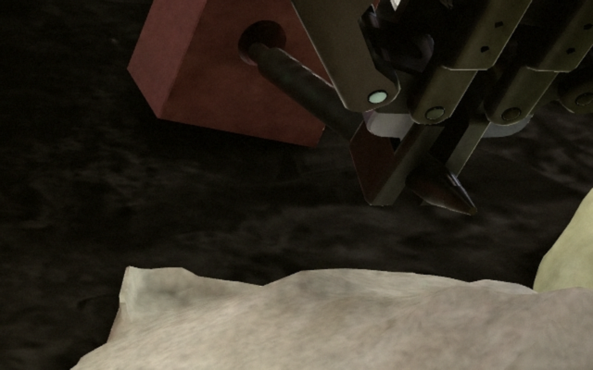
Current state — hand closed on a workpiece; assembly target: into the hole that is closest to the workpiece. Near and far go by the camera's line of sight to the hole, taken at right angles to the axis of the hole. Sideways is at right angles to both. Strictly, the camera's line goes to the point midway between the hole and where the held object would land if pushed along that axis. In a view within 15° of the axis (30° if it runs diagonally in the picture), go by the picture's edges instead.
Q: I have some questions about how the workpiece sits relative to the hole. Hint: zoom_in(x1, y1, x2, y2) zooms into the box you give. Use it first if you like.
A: zoom_in(160, 0, 310, 150)
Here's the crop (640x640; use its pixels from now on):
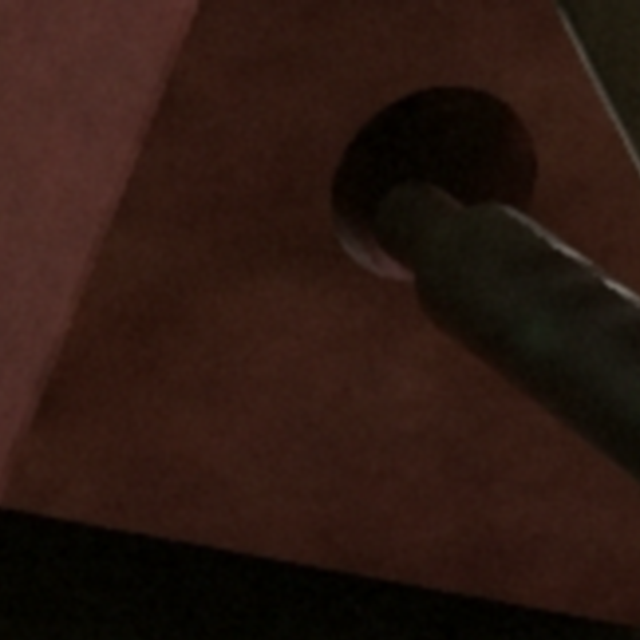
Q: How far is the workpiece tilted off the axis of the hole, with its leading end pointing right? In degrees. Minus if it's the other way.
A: -8
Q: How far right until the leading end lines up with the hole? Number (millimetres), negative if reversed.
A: 2.8
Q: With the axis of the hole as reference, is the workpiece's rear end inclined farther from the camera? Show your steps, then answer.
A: Leading end at [412, 221]
30 mm back along its center line: [574, 341]
If it were straight, that would be at [560, 424]
The difference has a component of 53.5 px closer to the camera
At about 11.87 px/mm, that's 53.5 / 11.87 = 4.5 mm
Its rear end leans asin(4.5 / 30) = 9° that way, so its leading end points farther from the camera
Answer: no
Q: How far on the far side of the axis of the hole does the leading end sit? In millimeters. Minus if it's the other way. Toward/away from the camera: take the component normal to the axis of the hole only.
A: -2.6
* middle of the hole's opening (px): [434, 184]
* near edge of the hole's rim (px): [380, 110]
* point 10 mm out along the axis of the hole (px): [481, 249]
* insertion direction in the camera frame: [-0.35, -0.51, 0.79]
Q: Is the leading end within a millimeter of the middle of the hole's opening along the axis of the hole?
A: no
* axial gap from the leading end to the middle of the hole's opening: 6.0 mm
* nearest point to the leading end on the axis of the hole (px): [462, 223]
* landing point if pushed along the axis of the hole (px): [384, 182]
